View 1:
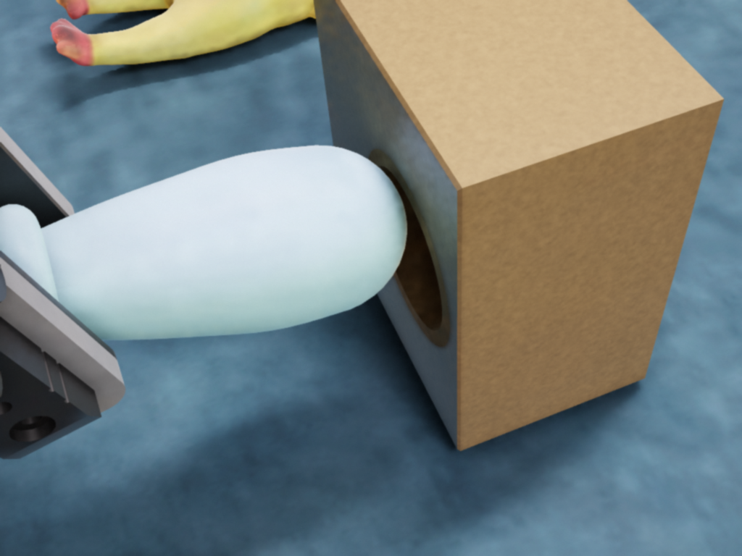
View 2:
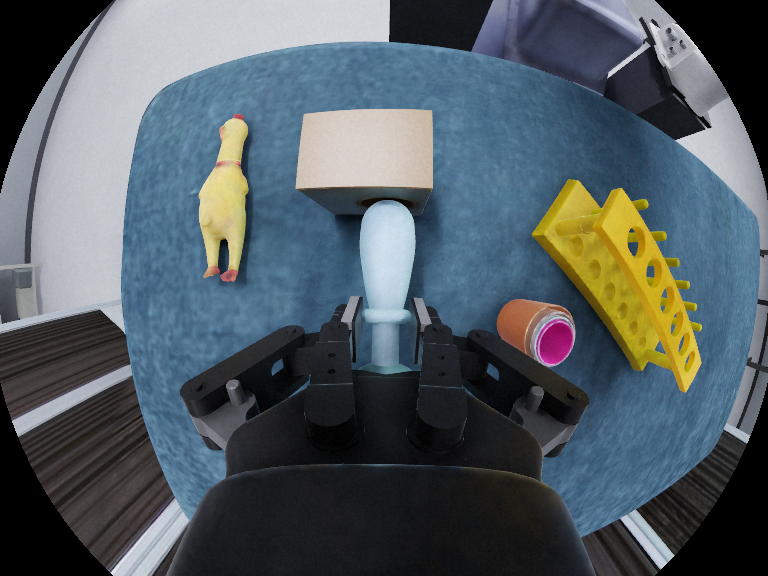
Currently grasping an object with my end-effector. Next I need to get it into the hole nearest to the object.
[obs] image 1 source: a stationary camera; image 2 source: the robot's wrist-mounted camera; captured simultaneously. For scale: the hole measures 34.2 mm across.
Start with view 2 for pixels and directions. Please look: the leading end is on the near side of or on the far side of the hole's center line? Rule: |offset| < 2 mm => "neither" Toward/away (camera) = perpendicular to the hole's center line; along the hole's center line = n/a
near side

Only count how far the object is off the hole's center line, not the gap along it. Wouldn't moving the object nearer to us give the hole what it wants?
No

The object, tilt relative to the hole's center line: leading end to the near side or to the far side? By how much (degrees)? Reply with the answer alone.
far side, 12 deg

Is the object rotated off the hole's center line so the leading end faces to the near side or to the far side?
far side

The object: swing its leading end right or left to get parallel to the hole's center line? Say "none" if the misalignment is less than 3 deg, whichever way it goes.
none

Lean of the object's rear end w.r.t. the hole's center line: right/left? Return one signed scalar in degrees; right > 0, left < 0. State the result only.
1
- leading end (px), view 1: [398, 214]
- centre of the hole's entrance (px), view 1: [406, 249]
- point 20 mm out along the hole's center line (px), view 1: [311, 282]
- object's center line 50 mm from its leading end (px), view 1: [130, 269]
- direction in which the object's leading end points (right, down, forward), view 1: [0.91, -0.21, 0.35]
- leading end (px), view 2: [388, 202]
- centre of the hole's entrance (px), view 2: [387, 203]
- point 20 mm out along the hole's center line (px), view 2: [386, 234]
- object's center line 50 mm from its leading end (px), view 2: [386, 286]
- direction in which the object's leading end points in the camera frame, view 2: [0.02, -0.99, 0.11]
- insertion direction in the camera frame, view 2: [0.03, -0.99, -0.10]
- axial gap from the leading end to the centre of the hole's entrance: 1 mm
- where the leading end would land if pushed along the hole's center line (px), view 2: [388, 199]
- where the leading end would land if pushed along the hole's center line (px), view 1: [405, 211]

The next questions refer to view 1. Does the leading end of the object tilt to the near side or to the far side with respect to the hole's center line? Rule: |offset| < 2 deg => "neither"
far side

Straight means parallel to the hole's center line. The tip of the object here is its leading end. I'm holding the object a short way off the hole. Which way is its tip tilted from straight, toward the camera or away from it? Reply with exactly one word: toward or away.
away
